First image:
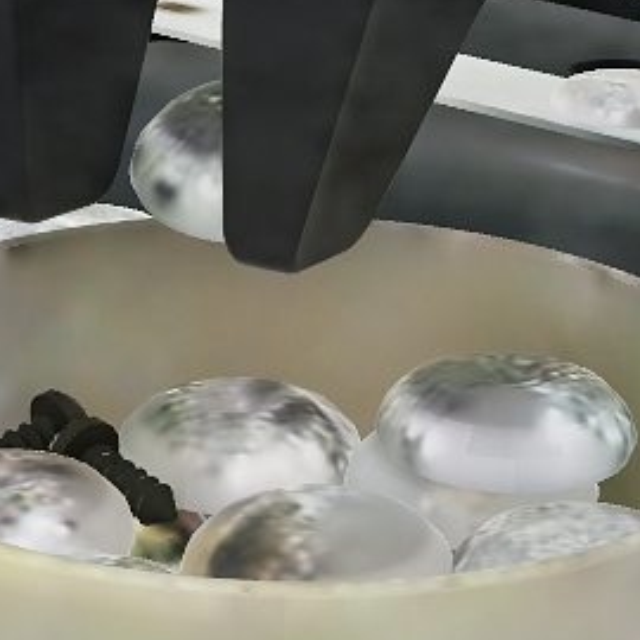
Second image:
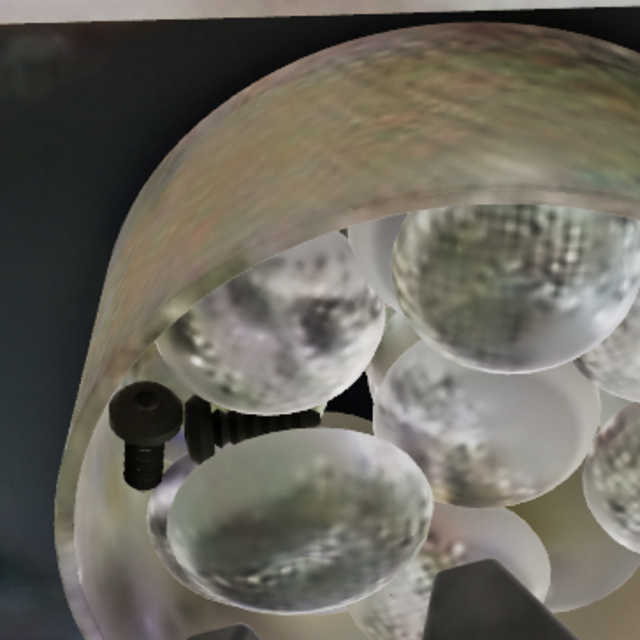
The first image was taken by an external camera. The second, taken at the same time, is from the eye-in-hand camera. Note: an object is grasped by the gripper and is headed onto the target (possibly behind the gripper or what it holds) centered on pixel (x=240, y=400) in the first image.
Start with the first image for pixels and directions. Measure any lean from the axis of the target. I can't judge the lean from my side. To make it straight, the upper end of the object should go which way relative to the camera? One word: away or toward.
away
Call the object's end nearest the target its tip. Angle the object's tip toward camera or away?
toward
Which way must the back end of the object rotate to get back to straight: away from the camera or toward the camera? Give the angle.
Away from the camera, 14.1°
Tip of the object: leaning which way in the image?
Right
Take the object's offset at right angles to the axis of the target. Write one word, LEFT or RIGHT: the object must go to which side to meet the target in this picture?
LEFT
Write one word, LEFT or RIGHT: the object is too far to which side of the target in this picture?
RIGHT
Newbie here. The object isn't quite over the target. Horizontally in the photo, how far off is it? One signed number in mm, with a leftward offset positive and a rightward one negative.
-1.1 mm
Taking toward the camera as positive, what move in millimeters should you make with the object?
-1.9 mm
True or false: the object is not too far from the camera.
True
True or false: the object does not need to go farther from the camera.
False
